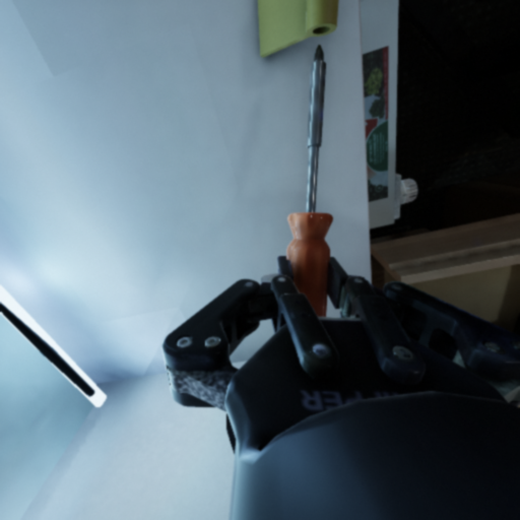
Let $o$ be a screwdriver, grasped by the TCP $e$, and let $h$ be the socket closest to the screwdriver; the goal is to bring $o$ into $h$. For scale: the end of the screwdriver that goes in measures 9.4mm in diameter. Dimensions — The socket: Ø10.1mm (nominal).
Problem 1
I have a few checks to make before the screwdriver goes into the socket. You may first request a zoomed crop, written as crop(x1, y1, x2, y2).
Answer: crop(280, 0, 390, 110)
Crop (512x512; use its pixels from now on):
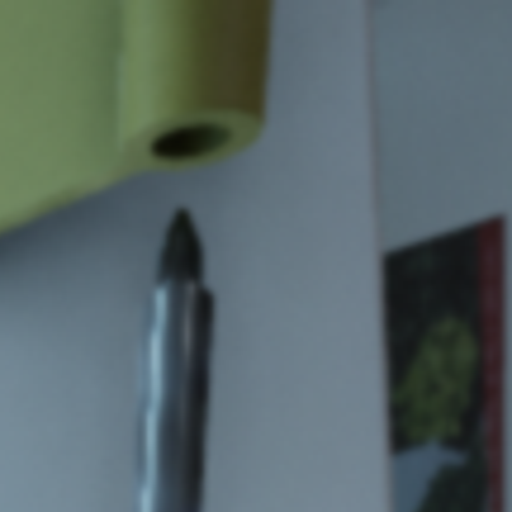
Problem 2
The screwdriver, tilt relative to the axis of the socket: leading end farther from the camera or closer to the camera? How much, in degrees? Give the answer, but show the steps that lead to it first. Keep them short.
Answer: If it were straight, the screwdriver would be seen about 75° from end-on
It's seen about 56° from end-on
Its rear end leans 75 - 56 = 19° closer to the camera, so its leading end points farther from the camera
Answer: 19° farther
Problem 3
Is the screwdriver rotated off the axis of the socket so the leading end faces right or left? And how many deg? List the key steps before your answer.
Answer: Leading end at [182, 209]
30 mm back along its center line: [169, 459]
If it were straight, that would be at [170, 483]
The difference has a component of 2.2 px left
At about 7.34 px/mm, that's 2.2 / 7.34 = 0.3 mm
Its rear end leans asin(0.3 / 30) = 1° that way, so its leading end points right
Answer: 1° right
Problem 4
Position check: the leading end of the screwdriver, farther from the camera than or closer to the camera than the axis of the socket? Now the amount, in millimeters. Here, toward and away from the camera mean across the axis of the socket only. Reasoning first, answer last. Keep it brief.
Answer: Leading end at [182, 209], socket at [190, 142]
Gap along the axis ≈ 6.4 mm
Pushed straight in, it lands at [185, 144]
Its miss has a component of 1.1 px farther from the camera
Scale that way ≈ 3.14 px/mm
Offset = 1.1 / 3.14 = 0.4 mm
Answer: 0.4 mm farther
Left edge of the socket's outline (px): [150, 149]
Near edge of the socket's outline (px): [191, 125]
